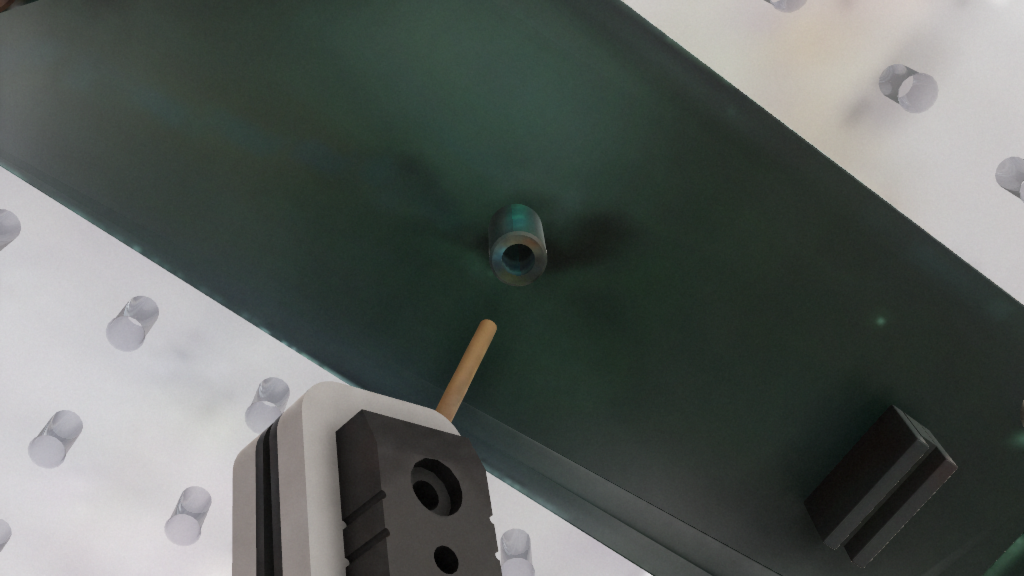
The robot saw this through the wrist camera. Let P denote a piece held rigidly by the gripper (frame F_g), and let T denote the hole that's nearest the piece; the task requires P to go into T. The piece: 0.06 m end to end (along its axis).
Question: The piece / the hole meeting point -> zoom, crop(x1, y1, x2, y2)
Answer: crop(350, 210, 580, 440)
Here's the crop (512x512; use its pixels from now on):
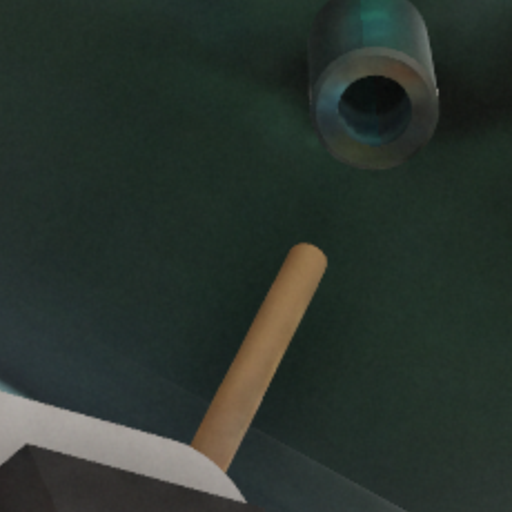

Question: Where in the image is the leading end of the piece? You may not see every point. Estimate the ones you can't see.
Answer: (308, 257)

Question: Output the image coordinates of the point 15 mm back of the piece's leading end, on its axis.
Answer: (234, 406)

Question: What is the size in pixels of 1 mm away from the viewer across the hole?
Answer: 15.5

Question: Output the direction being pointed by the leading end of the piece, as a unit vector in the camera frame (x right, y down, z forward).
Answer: [0.27, -0.54, 0.79]

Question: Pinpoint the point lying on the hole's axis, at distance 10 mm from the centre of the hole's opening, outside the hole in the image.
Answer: (380, 165)

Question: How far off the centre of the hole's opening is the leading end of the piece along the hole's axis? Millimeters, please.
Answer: 1.6 mm

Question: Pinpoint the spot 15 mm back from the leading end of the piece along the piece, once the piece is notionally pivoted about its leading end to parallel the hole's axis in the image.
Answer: (310, 355)

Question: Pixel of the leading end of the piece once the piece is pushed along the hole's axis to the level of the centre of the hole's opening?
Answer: (308, 248)

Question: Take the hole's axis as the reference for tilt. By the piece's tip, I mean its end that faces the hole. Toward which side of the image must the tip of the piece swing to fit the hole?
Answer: Left

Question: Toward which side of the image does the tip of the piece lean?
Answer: Right

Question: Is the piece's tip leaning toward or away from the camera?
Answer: It's leaning toward the camera.

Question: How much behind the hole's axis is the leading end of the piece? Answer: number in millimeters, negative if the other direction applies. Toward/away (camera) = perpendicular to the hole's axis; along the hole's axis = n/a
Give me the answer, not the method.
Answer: 8.8

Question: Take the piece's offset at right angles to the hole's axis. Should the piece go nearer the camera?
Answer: Yes
